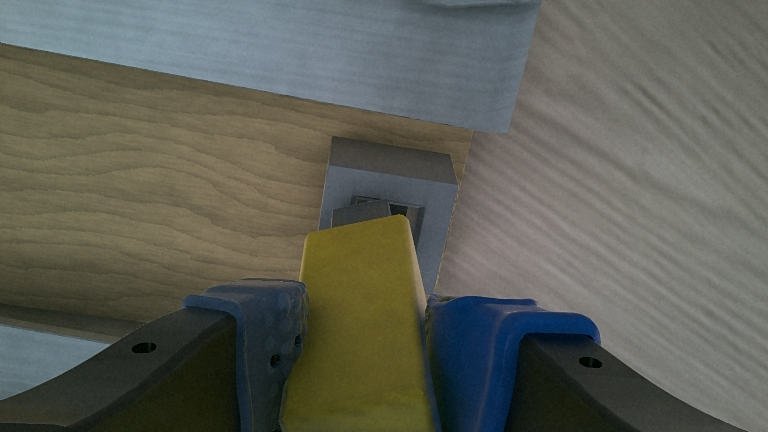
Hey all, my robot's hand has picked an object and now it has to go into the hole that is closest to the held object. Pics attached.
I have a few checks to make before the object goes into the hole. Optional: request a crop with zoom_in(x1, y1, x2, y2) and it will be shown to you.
zoom_in(230, 80, 480, 330)
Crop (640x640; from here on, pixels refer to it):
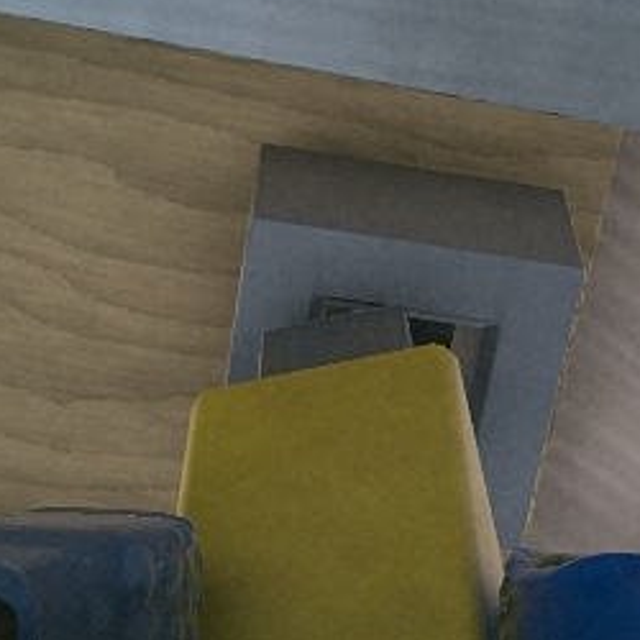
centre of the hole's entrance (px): [391, 393]
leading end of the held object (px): [347, 366]
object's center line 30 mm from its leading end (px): [349, 554]
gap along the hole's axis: 0.6 mm
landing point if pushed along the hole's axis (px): [347, 363]
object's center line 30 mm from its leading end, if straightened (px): [347, 553]
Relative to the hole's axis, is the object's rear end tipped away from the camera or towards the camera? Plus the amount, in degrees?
0 degrees
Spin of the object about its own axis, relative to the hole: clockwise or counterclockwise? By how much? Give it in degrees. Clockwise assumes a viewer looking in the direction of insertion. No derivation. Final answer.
counterclockwise, 22 degrees
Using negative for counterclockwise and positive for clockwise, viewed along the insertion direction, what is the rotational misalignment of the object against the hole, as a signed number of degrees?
-22°
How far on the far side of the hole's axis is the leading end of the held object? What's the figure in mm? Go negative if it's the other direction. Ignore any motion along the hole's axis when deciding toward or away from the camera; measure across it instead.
-2.9
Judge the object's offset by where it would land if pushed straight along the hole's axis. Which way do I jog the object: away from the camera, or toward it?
away
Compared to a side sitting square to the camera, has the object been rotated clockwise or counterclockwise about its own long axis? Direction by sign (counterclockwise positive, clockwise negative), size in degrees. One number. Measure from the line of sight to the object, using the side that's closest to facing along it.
12
